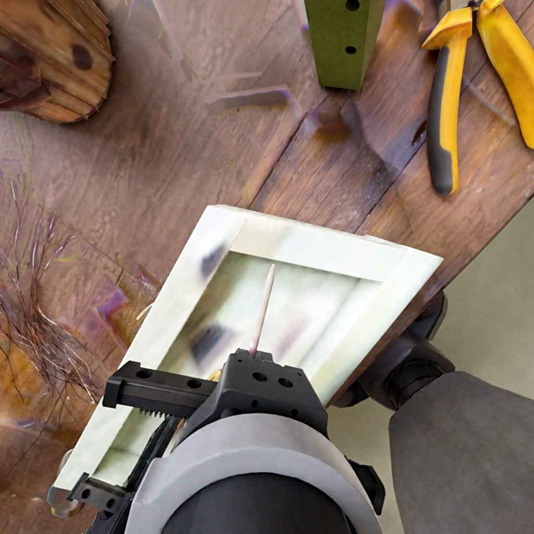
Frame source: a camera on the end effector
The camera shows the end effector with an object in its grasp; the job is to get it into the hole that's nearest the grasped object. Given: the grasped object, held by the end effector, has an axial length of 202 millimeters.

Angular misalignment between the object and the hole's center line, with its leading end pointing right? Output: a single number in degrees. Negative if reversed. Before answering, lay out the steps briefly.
Leading end at (273, 264)
50 mm back along its center line: (258, 329)
If it were straight, that would be at (256, 323)
The difference has a component of 3.3 px right
At about 1.3 px/mm, that's 3.3 / 1.3 = 2.5 mm
Its tail end leans asin(2.5 / 50) = 3° that way, so its leading end points left
=> -3

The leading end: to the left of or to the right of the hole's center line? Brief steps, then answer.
Leading end at (273, 264), hole at (352, 5)
Gap along the axis ≈ 150.9 mm
Pushed straight in, it lands at (349, 4)
Its miss has a component of 3.4 px left
Scale that way ≈ 1.86 px/mm
Offset = 3.4 / 1.86 = 1.8 mm
=> Left

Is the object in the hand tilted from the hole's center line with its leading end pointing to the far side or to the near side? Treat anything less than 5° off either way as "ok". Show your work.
Leading end at (273, 264)
50 mm back along its center line: (258, 329)
If it were straight, that would be at (256, 323)
The difference has a component of 7.0 px to the near side
At about 0.7 px/mm, that's 7.0 / 0.7 = 10.0 mm
Its tail end leans asin(10.0 / 50) = 12° that way, so its leading end points to the far side
=> Far side
